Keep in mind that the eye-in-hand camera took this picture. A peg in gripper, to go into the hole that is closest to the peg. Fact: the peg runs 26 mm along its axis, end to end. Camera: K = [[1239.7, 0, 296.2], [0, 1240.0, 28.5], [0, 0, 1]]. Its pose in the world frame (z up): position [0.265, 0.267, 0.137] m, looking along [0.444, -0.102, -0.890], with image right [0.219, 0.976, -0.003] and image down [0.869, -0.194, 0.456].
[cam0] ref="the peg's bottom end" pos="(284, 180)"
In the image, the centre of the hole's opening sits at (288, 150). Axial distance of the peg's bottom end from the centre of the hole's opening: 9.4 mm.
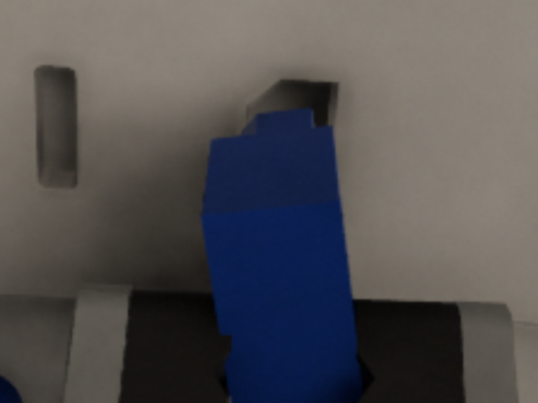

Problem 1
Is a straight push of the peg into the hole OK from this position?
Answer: Not yet. Tilt the peg's tail end 8° away from the camera, pivoting on its leading end. Shift the peg 2.2 mm away from the camera. Then slide it straight in.
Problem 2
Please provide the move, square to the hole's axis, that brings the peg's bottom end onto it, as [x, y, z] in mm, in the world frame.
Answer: [2.2, 0.0, 0.0]
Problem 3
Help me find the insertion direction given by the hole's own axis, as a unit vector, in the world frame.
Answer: [0.00, 0.00, -1.00]
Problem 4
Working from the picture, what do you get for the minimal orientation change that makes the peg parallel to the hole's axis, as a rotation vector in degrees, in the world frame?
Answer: [3, 7, 0]
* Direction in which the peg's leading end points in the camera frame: [-0.01, -0.33, 0.94]
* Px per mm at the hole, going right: 8.6
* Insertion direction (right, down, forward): [0.00, -0.46, 0.89]
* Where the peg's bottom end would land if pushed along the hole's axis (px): (284, 134)
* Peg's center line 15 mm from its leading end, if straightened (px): (282, 266)
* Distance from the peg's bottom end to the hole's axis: 2.2 mm
